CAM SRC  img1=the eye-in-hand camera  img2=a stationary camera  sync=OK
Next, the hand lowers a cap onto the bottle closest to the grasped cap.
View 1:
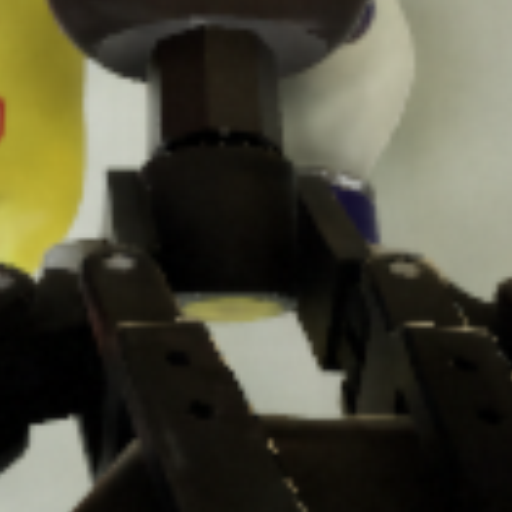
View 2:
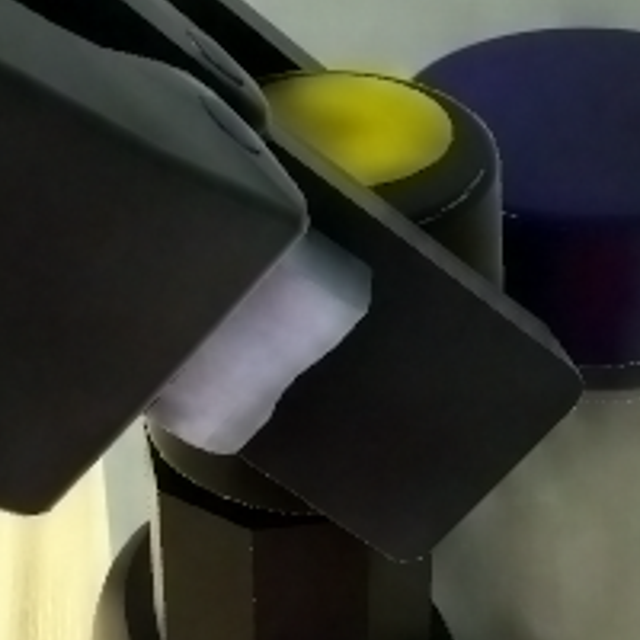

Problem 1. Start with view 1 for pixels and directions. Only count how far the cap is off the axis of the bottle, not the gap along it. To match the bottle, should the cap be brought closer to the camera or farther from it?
Closer
